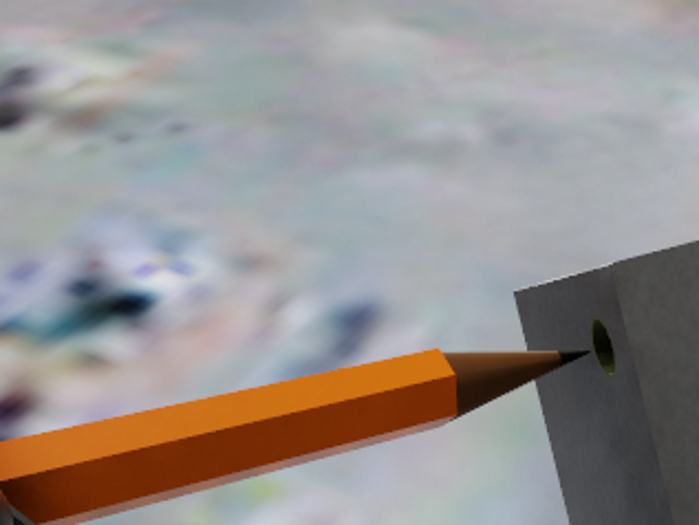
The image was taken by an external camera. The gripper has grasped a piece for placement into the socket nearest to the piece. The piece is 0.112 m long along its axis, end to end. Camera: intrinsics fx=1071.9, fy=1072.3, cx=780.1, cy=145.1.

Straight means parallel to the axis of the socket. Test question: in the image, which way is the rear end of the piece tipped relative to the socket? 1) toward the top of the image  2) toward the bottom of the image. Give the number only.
1
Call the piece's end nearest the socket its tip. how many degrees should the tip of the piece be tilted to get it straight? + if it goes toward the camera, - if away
+14°
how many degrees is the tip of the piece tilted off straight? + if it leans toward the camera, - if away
-14°
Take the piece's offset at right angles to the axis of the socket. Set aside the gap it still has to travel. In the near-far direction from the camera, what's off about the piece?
It's too far from the camera.
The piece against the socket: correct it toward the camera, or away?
toward the camera
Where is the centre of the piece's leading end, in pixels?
(589, 351)
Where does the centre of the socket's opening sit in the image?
(603, 347)
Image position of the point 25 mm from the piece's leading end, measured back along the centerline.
(358, 407)
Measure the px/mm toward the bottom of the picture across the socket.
9.7
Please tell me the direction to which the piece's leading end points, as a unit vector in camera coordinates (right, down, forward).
[0.73, -0.07, 0.68]
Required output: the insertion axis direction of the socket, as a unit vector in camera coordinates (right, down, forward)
[0.85, -0.19, 0.49]
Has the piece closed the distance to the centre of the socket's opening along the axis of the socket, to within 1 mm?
yes
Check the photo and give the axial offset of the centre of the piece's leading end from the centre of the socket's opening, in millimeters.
0
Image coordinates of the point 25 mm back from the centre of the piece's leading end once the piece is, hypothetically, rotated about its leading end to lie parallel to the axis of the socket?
(346, 424)
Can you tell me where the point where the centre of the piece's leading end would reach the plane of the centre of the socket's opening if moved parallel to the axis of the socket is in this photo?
(590, 351)
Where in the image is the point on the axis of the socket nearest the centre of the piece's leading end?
(601, 347)
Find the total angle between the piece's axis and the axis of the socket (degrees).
15
